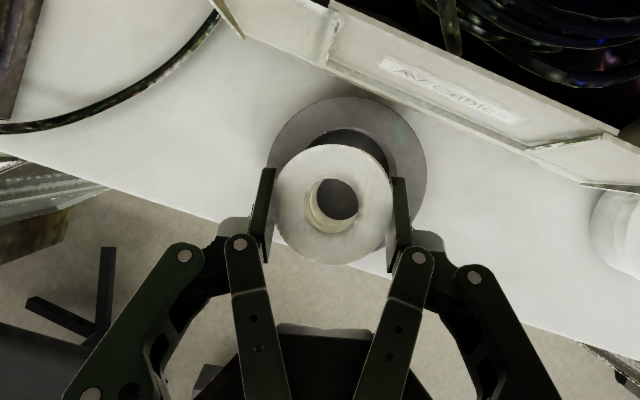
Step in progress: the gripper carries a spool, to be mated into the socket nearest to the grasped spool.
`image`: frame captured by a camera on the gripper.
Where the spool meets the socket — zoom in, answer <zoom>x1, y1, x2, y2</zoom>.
<zoom>240, 90, 470, 320</zoom>
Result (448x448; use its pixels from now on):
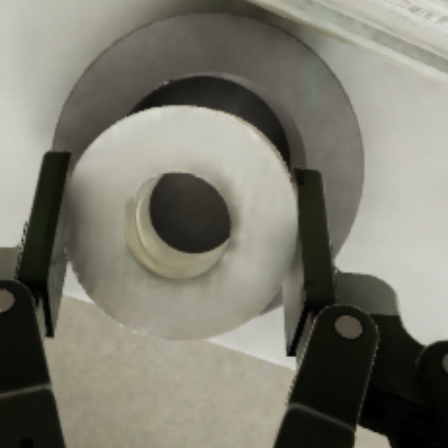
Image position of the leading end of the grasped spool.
(193,209)
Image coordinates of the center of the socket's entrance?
(209,172)
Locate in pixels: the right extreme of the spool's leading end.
(296,211)
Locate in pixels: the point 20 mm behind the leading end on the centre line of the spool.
(183,219)
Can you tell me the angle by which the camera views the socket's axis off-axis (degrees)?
8
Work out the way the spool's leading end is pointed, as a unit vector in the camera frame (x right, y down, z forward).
[0.16, -0.12, 0.98]
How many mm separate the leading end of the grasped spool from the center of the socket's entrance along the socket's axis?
Hard to tell from nearly end-on: about 0 to 15 mm. A look from the side would settle it.
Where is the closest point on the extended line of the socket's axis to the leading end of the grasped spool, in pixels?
(212,174)
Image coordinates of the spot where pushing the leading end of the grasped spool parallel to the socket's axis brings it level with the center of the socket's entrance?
(190,205)
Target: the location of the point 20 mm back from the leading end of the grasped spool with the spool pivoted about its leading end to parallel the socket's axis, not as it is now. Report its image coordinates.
(202,219)
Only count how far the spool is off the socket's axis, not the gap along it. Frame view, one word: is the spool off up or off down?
down
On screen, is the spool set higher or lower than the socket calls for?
lower
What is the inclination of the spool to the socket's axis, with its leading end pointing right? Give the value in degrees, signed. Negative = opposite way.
12
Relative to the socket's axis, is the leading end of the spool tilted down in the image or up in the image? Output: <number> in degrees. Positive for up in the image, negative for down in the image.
0
